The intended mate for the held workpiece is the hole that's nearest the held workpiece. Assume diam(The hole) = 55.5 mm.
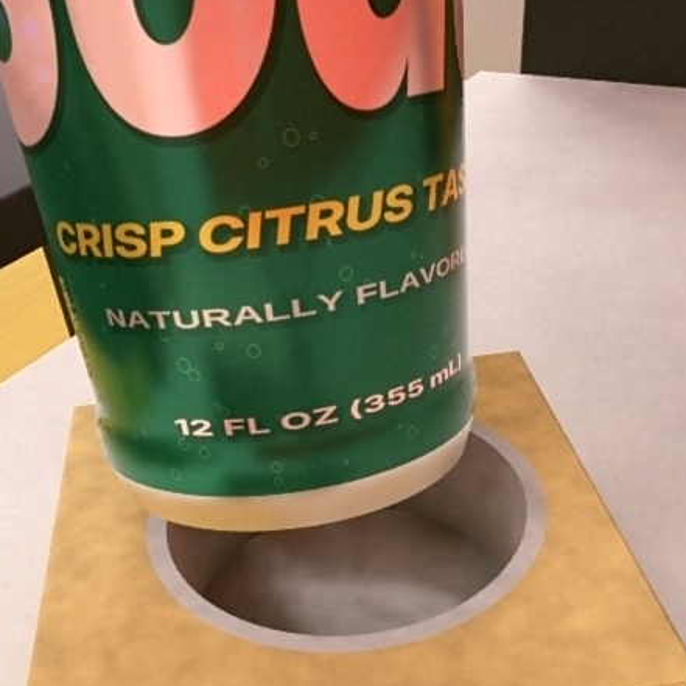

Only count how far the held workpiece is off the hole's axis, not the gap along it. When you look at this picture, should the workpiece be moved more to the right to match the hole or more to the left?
right
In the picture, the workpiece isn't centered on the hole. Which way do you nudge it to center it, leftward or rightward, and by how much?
Rightward, 6.6 mm
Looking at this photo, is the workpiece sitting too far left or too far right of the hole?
It's sitting too far left.
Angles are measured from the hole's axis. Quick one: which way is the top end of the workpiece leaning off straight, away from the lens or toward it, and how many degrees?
Away from the lens, 12°
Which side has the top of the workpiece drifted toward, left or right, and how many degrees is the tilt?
Left, 2°
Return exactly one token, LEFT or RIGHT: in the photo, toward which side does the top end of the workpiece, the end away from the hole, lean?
LEFT
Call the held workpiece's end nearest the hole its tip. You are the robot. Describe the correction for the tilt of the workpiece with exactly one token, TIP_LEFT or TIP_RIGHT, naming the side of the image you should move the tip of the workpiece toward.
TIP_LEFT
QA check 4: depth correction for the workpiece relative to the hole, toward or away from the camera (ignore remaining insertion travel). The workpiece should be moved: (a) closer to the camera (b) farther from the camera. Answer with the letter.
a
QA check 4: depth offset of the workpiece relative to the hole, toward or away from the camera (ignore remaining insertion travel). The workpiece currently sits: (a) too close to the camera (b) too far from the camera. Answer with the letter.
b
